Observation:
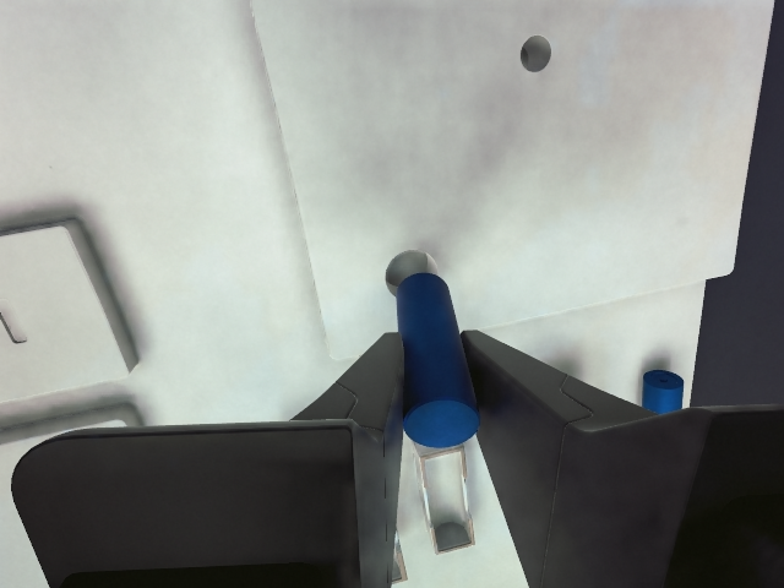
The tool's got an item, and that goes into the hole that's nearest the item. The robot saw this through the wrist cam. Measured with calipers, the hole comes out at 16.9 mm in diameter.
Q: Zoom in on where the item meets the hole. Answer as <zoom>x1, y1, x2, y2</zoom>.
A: <zoom>270, 160, 550, 440</zoom>
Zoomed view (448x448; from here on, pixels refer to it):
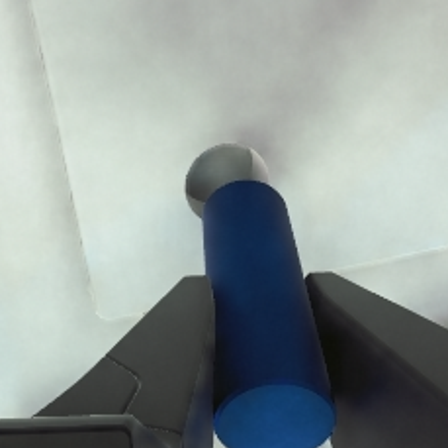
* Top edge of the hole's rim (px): (228, 143)
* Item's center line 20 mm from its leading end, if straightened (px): (273, 258)
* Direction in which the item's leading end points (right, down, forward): [-0.02, -0.54, 0.84]
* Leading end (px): (244, 214)
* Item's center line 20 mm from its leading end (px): (255, 282)
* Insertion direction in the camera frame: [-0.17, -0.35, 0.92]
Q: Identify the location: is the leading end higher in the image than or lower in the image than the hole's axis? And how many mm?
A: 1.7 mm lower
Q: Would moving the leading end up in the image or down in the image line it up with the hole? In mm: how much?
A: 1.7 mm up
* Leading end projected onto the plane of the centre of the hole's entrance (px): (230, 193)
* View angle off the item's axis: 33.3°
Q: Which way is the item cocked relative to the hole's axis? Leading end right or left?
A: Right
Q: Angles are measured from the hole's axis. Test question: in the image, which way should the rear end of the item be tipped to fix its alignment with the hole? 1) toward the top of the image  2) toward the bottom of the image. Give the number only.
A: 1
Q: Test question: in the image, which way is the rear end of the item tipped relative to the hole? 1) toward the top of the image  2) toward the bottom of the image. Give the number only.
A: 2
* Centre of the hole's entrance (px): (227, 185)
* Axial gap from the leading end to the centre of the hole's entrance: 12.7 mm
